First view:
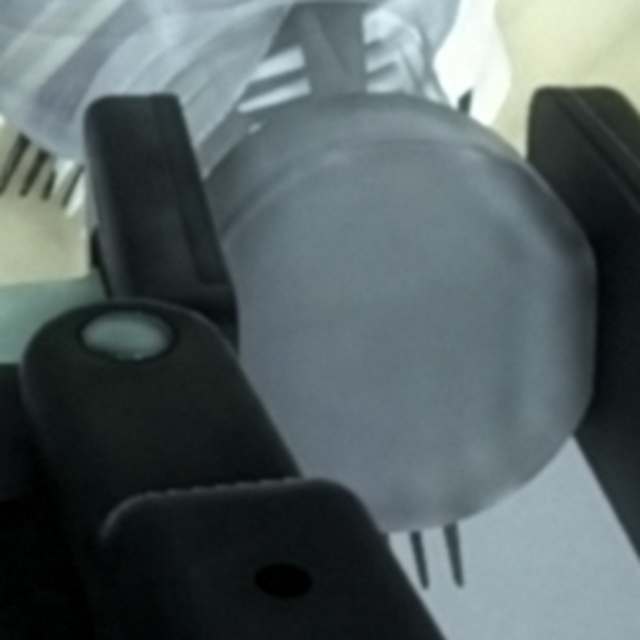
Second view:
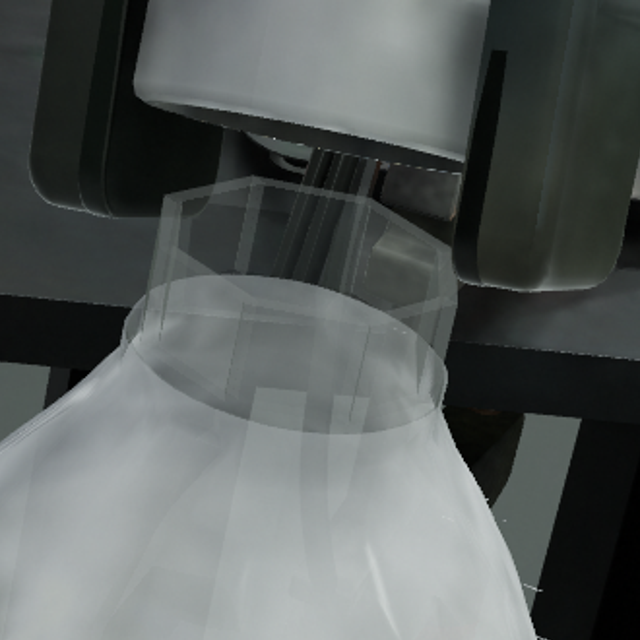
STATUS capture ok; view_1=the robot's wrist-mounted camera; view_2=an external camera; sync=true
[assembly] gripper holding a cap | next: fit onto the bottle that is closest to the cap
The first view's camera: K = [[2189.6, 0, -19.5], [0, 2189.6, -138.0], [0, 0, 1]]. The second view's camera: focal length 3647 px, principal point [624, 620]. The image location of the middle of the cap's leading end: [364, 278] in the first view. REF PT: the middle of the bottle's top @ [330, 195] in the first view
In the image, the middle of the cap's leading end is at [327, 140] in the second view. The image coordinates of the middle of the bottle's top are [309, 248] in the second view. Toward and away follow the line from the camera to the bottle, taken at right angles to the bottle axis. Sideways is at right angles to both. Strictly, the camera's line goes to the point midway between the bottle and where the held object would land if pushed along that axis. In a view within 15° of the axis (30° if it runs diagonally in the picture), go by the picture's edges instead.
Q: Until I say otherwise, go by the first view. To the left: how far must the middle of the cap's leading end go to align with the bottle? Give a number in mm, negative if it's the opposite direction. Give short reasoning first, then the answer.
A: Leading end at [364, 278], bottle at [330, 195]
Gap along the axis ≈ 8.9 mm
Pushed straight on, it lands at [325, 196]
Its miss has a component of 5.1 px to the left
Scale that way ≈ 12.89 px/mm
Offset = 5.1 / 12.89 = 0.4 mm
Answer: -0.4
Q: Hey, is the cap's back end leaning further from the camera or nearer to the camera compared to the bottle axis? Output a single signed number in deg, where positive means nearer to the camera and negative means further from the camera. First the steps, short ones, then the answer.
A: If it were straight, the cap would be seen about 50° from end-on
It's seen about 24° from end-on
Its back end leans 50 - 24 = 26° nearer to the camera, so its leading end points further from the camera
Answer: +26
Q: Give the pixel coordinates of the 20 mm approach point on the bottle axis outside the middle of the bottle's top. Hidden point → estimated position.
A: [423, 388]
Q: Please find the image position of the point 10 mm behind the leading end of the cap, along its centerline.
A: [392, 330]
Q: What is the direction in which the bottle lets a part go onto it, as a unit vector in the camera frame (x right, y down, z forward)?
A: [-0.20, -0.56, 0.80]
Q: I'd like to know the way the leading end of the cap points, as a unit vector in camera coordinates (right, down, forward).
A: [-0.02, -0.18, 0.98]
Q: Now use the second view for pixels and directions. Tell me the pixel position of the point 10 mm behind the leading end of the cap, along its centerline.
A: [353, 7]
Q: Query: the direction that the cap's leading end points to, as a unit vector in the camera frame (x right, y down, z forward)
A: [-0.20, 0.98, 0.06]
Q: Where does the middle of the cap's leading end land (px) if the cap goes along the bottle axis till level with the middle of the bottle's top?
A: [304, 247]
